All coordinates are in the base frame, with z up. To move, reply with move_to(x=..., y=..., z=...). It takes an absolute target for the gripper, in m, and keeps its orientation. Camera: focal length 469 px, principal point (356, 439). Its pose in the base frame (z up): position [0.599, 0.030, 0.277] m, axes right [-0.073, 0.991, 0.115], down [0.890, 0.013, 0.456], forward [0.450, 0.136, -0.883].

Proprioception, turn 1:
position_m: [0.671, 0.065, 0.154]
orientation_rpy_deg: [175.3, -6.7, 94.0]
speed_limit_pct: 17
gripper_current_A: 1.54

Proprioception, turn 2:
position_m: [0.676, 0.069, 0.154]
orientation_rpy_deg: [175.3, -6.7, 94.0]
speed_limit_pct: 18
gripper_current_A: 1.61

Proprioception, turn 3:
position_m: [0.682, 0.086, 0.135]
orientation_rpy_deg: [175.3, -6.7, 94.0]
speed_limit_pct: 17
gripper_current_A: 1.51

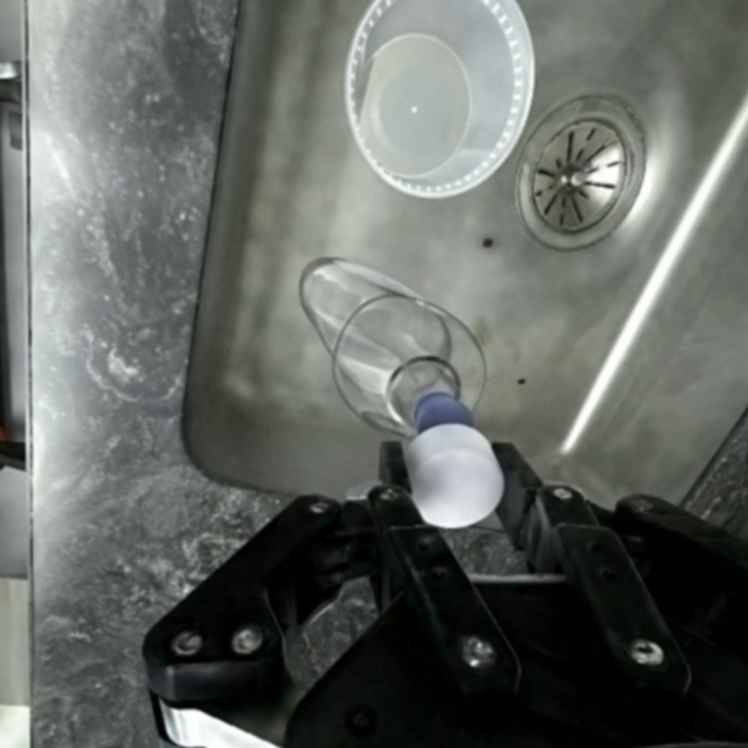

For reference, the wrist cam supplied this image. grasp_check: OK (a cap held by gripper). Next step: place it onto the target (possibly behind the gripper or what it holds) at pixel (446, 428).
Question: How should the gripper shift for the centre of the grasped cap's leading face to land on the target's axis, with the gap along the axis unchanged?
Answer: move_to(x=0.670, y=0.085, z=0.135)
